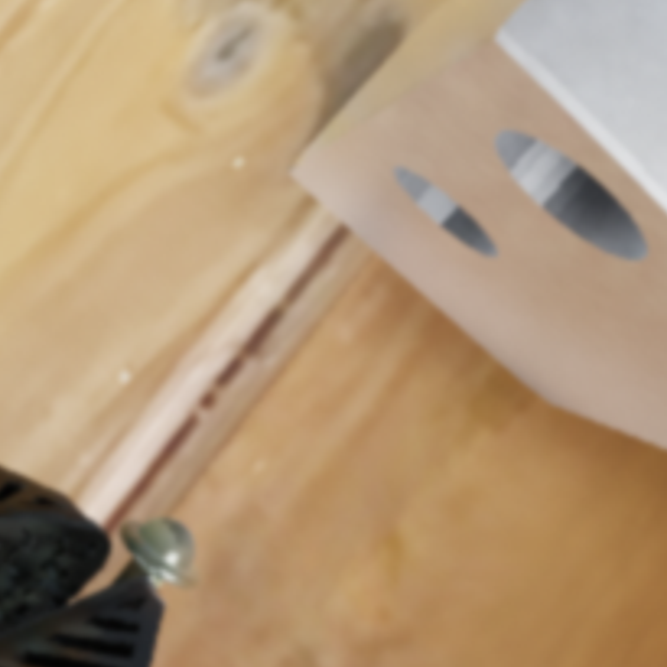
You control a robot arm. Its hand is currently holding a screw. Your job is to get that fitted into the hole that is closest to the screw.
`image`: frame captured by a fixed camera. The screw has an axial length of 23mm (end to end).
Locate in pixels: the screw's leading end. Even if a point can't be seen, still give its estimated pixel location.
(182, 524)

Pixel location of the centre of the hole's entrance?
(445, 212)

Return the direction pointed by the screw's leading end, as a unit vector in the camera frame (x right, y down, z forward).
[0.62, -0.77, 0.14]

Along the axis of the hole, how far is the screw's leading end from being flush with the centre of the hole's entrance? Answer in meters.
0.0337 m

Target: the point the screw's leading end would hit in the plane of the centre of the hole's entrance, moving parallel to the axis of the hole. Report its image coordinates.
(438, 218)

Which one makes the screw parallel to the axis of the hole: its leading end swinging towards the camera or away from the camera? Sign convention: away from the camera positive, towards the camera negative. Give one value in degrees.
1.2

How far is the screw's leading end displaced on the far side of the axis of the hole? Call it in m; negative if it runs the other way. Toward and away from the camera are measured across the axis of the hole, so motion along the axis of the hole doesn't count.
0.0038

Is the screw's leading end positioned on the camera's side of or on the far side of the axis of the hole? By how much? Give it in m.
0.0038 m to the far side
